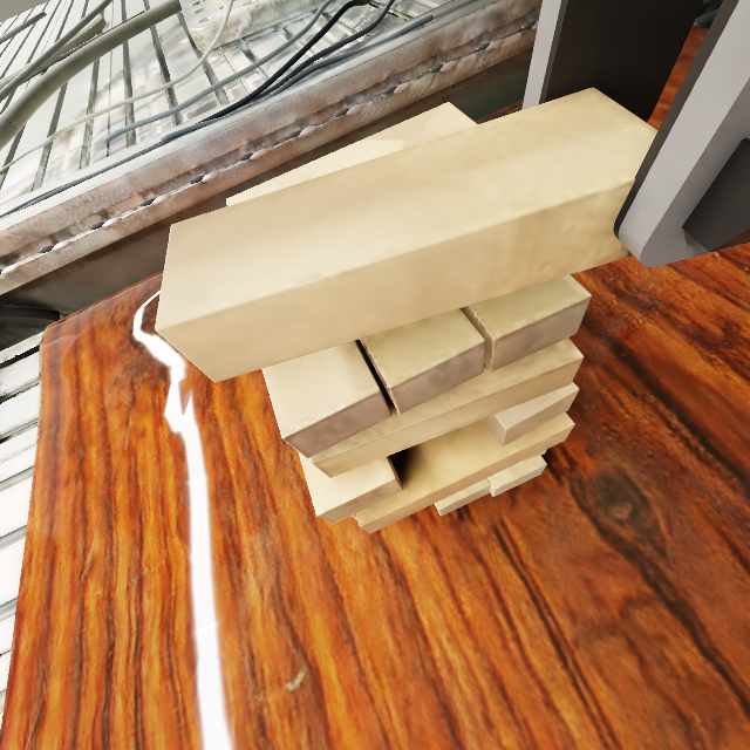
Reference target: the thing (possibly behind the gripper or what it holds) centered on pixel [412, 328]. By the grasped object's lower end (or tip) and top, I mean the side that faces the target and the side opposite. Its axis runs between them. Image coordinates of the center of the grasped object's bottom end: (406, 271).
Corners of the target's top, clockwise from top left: (350, 311), (440, 275), (485, 347), (379, 389)
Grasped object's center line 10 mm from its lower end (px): (399, 224)
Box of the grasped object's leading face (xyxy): [215, 174, 649, 384]
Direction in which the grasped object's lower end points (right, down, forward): [0.19, 0.51, 0.84]
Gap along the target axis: 22.5 mm
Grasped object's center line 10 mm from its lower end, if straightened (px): (397, 224)
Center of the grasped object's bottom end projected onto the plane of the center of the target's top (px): (420, 342)
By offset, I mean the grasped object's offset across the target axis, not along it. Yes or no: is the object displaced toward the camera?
Yes
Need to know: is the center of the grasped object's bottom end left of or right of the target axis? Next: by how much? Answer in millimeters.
1.2 mm right
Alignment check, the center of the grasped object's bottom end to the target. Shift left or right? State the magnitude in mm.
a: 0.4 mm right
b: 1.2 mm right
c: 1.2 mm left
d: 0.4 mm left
c
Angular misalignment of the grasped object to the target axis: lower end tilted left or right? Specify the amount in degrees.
1.8° left
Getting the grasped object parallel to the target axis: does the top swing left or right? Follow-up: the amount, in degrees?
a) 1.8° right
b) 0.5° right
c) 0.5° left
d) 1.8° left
d
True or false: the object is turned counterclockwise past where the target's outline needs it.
False
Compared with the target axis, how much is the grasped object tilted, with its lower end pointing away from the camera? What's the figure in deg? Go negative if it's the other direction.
-0.3
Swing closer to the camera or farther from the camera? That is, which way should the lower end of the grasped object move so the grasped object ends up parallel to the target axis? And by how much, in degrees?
0.3° farther
